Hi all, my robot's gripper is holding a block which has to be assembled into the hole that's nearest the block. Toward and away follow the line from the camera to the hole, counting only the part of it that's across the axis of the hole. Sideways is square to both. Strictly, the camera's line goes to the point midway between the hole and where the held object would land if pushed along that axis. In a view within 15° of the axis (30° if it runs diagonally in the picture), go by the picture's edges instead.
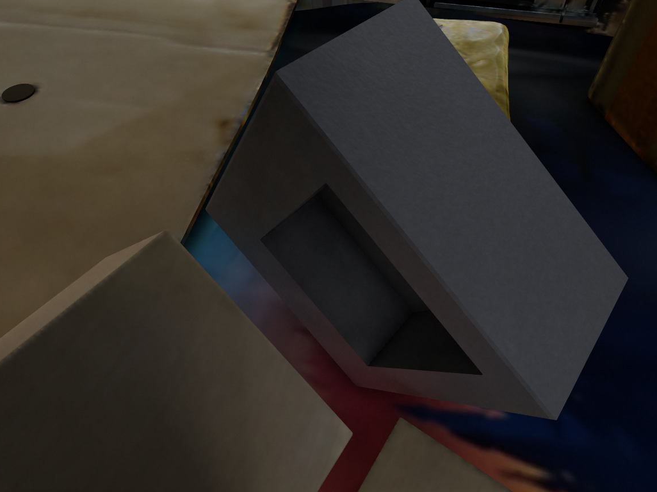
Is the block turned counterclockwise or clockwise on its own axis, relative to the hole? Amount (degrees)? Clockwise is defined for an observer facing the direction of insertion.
Clockwise, 12°
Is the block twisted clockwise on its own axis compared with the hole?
Yes
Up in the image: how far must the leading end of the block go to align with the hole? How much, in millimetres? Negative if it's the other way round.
-18.0
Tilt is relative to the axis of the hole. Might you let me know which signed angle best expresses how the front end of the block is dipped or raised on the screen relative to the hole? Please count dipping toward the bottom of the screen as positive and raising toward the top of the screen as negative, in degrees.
-5°
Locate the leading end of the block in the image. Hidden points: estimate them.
(214, 333)
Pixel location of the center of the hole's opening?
(351, 295)
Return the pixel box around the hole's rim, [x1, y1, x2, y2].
[259, 182, 483, 375]
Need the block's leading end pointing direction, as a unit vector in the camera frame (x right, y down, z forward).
[0.55, -0.62, 0.56]
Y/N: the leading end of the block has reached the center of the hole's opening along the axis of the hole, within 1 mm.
No
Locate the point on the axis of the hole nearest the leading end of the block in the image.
(261, 387)
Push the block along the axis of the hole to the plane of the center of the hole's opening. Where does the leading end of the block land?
(312, 246)
